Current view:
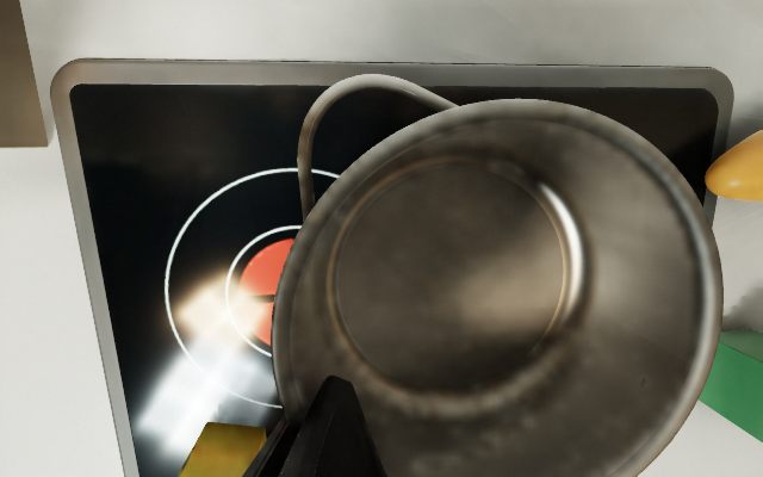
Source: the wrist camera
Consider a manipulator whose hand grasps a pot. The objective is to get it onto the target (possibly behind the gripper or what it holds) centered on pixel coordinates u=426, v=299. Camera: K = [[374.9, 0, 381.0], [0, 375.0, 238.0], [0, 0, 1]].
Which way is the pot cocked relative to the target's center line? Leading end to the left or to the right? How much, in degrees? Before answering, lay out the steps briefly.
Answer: Leading end at [452, 283]
50 mm back along its center line: [503, 338]
If it were straight, that would be at [509, 342]
The difference has a component of 6.0 px to the left
At about 3.52 px/mm, that's 6.0 / 3.52 = 1.7 mm
Its back end leans asin(1.7 / 50) = 2° that way, so its leading end points to the right
Final answer: right, 2°

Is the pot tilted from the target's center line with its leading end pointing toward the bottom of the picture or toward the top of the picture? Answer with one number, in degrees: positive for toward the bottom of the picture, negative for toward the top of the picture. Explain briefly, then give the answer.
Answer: Leading end at [452, 283]
50 mm back along its center line: [503, 338]
If it were straight, that would be at [509, 342]
The difference has a component of 4.8 px toward the top of the picture
At about 3.4 px/mm, that's 4.8 / 3.4 = 1.4 mm
Its back end leans asin(1.4 / 50) = 2° that way, so its leading end points toward the bottom of the picture
Final answer: 2

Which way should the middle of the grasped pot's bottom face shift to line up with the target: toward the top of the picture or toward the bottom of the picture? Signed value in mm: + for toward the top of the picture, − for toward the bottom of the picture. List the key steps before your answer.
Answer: Leading end at [452, 283], target at [426, 299]
Gap along the axis ≈ 16.4 mm
Pushed straight on, it lands at [441, 271]
Its miss has a component of 27.5 px toward the top of the picture
Scale that way ≈ 2.13 px/mm
Offset = 27.5 / 2.13 = 12.9 mm
Final answer: -12.9

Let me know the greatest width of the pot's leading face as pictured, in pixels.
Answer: 257 px

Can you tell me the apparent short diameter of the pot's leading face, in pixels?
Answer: 240 px

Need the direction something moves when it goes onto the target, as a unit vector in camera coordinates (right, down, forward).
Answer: [-0.12, -0.21, 0.97]

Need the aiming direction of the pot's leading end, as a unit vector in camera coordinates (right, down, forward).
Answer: [-0.09, -0.18, 0.98]
